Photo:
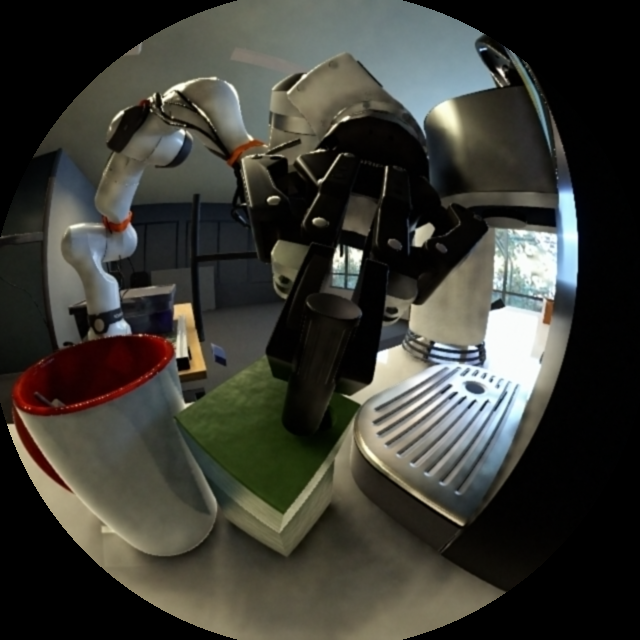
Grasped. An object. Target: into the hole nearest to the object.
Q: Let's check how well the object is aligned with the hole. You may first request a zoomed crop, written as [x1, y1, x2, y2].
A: [170, 250, 410, 490]
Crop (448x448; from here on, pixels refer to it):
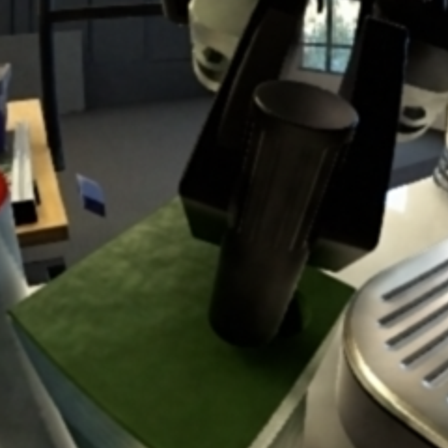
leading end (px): (243,318)
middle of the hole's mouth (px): (275,308)
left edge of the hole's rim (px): (240,300)
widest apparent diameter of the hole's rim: 72 px
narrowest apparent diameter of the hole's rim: 55 px
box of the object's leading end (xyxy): [207, 290, 278, 348]
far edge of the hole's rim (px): (281,282)
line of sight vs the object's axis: 36°
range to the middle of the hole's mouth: 8.3 cm
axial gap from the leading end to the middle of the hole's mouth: 0.33 cm
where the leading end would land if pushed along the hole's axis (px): (241,328)
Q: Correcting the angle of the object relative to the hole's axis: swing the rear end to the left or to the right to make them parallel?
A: left
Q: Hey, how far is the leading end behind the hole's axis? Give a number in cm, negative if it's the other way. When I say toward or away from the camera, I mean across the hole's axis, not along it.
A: -0.63
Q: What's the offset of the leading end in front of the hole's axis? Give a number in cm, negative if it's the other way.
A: 0.63
